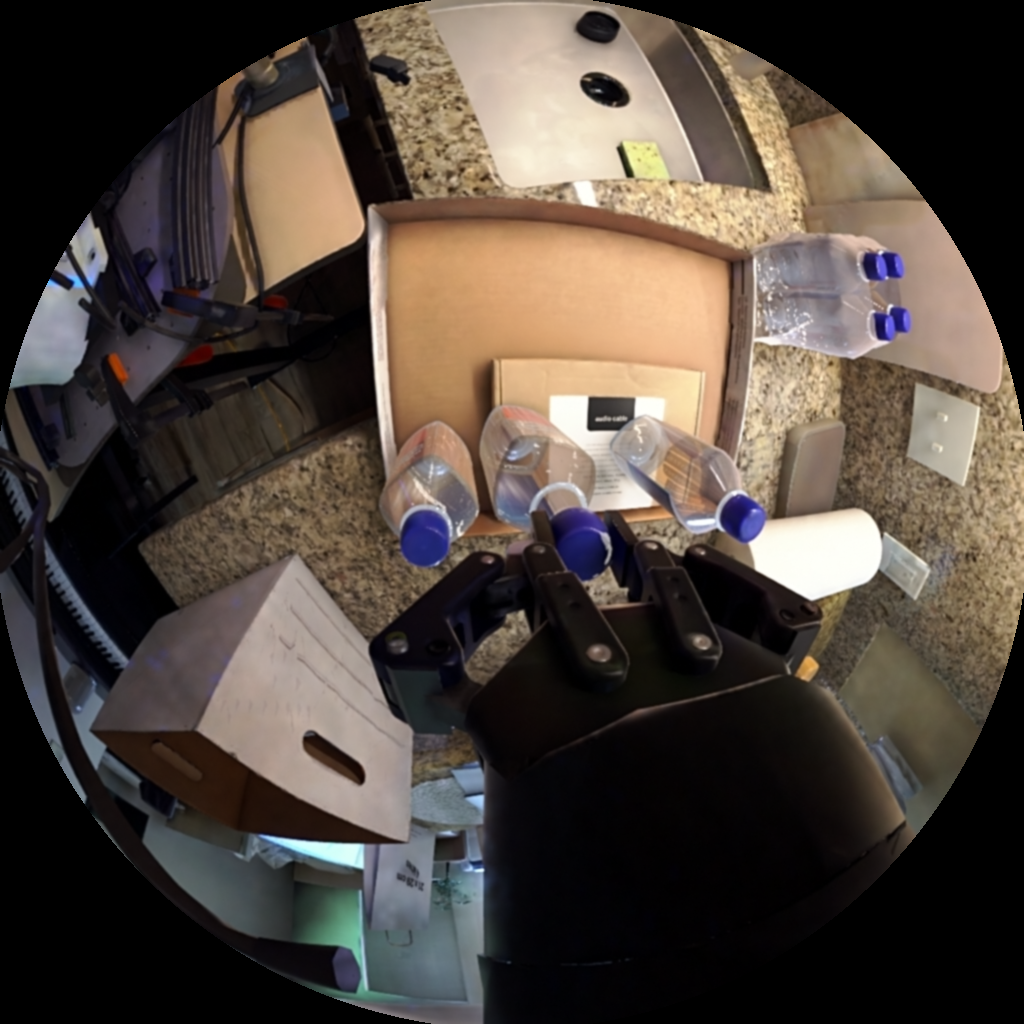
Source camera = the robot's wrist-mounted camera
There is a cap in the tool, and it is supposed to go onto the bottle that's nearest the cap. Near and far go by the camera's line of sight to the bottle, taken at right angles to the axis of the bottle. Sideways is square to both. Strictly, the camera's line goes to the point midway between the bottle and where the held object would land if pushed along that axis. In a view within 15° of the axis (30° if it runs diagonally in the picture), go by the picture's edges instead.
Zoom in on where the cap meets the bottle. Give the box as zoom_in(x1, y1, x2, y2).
zoom_in(500, 480, 620, 600)
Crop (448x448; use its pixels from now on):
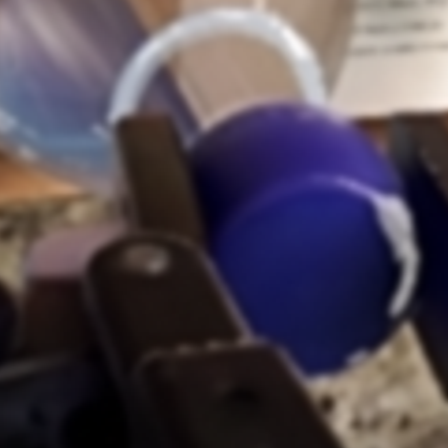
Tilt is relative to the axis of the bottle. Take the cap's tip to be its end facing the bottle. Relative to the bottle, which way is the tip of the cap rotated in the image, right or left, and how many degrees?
Right, 3 degrees
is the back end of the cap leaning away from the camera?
no
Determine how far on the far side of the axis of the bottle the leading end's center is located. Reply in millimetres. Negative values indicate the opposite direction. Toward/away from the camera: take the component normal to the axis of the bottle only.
-3
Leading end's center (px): (275, 204)
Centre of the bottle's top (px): (254, 172)
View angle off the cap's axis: 28°
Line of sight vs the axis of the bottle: 34°
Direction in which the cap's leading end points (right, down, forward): [-0.04, -0.38, 0.93]
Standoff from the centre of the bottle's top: 13 mm
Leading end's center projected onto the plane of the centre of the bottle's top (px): (246, 157)
